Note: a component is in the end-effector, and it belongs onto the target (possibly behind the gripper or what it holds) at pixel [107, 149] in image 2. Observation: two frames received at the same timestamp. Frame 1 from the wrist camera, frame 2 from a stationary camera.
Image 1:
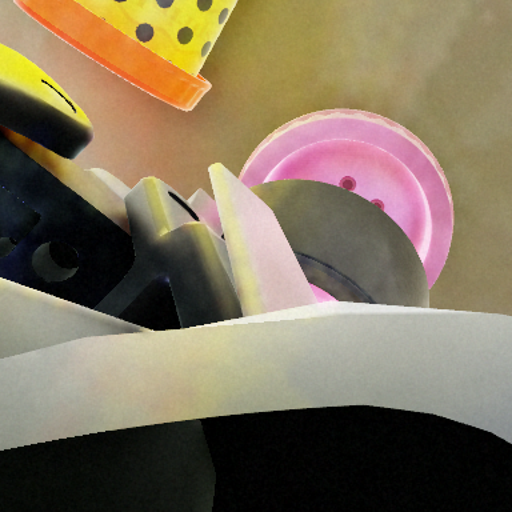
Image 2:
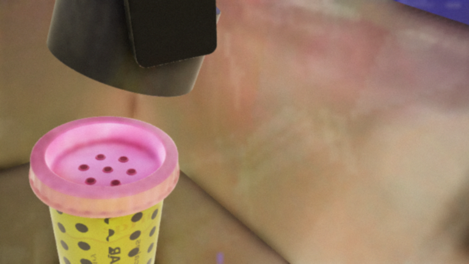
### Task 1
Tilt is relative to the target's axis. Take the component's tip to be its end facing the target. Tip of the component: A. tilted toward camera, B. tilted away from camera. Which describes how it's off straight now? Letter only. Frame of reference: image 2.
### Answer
A
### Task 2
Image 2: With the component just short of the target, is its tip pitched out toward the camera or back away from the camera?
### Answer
Out toward the camera
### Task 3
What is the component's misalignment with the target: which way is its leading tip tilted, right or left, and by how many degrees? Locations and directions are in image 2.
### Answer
Left, 14.9 degrees
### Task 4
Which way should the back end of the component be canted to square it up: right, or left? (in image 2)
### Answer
It should be canted left.
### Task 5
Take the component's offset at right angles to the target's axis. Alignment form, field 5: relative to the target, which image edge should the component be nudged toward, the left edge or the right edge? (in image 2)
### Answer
Left edge
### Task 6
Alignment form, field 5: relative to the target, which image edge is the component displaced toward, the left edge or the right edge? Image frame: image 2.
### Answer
Right edge
